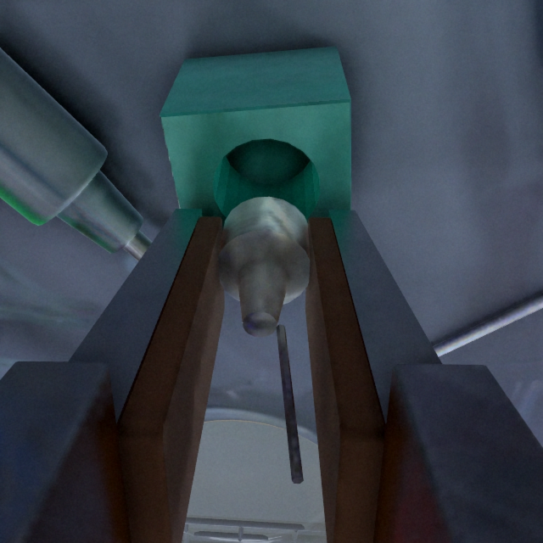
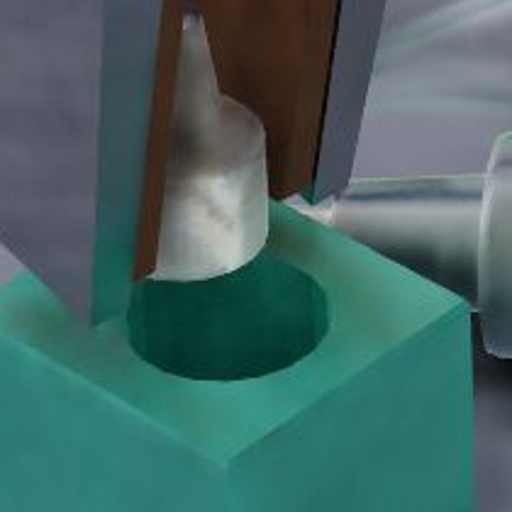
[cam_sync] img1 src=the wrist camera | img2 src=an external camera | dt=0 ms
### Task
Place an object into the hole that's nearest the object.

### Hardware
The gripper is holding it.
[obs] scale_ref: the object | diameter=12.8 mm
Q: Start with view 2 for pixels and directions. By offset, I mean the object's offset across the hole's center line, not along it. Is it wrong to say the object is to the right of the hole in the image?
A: Yes
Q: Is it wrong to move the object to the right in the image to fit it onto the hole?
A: No
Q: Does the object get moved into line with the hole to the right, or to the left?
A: right
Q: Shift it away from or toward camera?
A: Toward
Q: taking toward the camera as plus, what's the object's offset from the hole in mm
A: -3.5 mm
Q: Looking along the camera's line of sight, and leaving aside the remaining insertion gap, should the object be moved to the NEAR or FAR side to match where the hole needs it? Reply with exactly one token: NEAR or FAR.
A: NEAR
